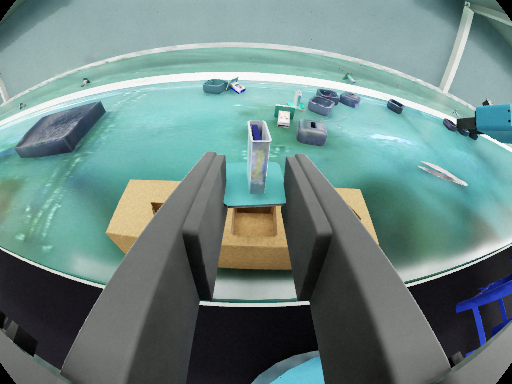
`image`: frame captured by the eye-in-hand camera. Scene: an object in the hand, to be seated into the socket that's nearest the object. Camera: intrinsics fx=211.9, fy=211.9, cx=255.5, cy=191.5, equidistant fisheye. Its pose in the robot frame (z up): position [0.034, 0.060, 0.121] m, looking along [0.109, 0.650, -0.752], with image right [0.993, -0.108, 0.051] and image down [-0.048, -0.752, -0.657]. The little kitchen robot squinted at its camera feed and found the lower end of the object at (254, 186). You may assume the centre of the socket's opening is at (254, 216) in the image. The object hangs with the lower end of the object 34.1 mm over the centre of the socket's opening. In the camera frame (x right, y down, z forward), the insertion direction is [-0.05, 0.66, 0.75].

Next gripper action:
Swing the object's back end 4 degrees toward the viewer, pivoting on its lower end. Twist it 7 degrees clockwise, as seen from its back end. Move the object 0.1 cm to the right and 1.0 cm away from the viewer. Then push it straight in.
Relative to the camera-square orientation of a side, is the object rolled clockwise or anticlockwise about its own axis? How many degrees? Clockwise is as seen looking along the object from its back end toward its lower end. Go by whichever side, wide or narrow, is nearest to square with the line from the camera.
8 degrees anticlockwise
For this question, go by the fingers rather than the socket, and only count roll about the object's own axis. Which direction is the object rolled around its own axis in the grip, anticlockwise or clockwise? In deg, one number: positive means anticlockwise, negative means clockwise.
6
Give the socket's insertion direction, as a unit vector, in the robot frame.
[0.00, 0.00, -1.00]
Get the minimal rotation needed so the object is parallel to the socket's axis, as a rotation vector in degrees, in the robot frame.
[4, -1, 0]
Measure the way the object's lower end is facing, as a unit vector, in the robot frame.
[-0.01, -0.07, -1.00]
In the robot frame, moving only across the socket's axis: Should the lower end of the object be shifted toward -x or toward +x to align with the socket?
+x
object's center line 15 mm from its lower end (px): (256, 151)
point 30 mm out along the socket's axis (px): (257, 174)
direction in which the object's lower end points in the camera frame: [-0.05, 0.71, 0.70]
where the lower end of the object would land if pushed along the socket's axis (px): (251, 233)
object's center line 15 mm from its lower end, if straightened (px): (256, 153)
